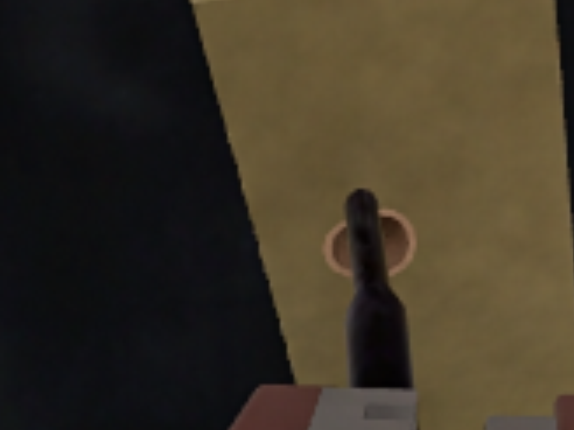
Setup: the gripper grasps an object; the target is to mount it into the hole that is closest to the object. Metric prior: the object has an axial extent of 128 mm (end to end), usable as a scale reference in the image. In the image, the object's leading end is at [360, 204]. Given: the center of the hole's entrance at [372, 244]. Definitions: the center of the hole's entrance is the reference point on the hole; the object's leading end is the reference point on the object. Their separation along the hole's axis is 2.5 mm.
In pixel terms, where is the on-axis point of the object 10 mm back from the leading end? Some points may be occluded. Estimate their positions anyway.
[376, 319]

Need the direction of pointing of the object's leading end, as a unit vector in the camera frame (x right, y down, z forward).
[-0.18, -0.71, 0.69]

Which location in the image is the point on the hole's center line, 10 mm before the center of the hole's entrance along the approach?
[386, 360]

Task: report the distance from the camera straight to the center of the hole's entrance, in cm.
11.0 cm

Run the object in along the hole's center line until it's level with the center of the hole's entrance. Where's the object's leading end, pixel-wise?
[357, 176]

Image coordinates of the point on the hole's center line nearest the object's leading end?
[375, 272]

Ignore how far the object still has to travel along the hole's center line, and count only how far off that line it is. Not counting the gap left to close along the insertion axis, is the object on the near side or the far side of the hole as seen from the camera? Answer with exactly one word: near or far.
near

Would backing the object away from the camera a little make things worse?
No
